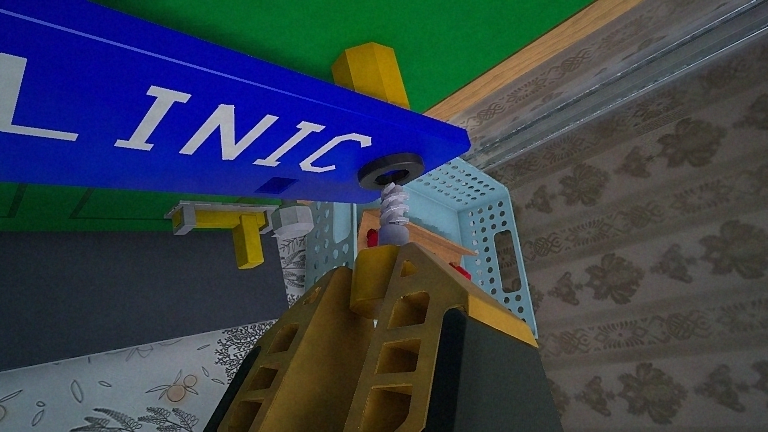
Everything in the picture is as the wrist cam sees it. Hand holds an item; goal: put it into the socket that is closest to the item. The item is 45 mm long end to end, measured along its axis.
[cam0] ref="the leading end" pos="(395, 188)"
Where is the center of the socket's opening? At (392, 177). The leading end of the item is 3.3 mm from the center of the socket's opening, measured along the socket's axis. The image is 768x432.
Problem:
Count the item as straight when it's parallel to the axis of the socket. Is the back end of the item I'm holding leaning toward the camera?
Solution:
Yes.
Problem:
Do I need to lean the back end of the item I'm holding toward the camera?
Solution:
No.
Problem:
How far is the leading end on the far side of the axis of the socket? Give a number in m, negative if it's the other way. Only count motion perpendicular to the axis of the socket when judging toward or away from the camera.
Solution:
0.003
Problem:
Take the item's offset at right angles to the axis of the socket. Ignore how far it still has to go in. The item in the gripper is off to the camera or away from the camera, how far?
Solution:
Away from the camera, 3 mm.
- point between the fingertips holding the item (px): (383, 260)
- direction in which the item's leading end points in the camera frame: [0.04, -0.87, 0.50]
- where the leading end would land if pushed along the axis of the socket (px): (393, 180)
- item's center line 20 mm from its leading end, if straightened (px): (409, 241)
